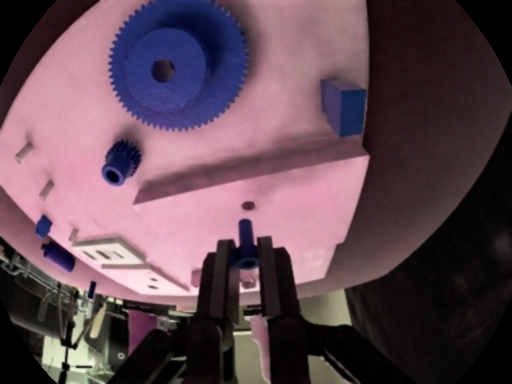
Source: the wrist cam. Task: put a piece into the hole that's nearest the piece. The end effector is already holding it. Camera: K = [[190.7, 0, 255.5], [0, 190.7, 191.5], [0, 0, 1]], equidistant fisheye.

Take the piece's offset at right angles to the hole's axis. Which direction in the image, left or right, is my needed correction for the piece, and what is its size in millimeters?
Right, 3 mm
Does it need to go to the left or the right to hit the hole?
right
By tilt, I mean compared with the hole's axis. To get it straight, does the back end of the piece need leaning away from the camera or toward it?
Away from the camera
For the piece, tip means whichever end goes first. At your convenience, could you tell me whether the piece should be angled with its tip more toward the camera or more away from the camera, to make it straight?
Toward
